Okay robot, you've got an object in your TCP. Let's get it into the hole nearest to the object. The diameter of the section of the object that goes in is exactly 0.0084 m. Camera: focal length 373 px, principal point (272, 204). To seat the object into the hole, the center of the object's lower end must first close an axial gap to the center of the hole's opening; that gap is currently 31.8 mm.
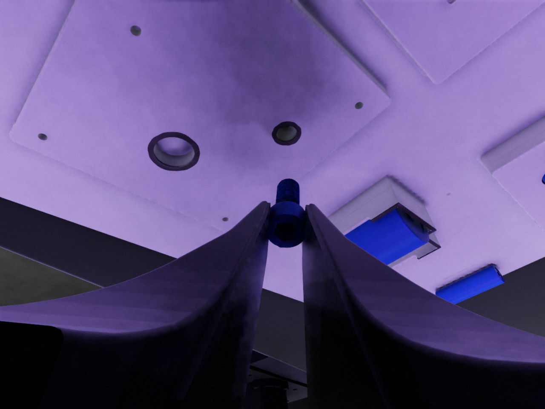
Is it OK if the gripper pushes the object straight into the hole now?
Not yet. Swing the object's tail end 6° right and 19° away from the camera, pivoting on its leading end. Move the object 3 mm right and 1 mm away from the camera. Then slide it straight in.
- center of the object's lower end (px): (288, 187)
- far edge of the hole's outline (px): (288, 141)
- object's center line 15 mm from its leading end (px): (287, 209)
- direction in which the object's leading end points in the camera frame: [0.06, -0.52, 0.85]
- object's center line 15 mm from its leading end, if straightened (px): (294, 218)
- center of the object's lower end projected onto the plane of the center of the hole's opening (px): (278, 134)
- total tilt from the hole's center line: 20°
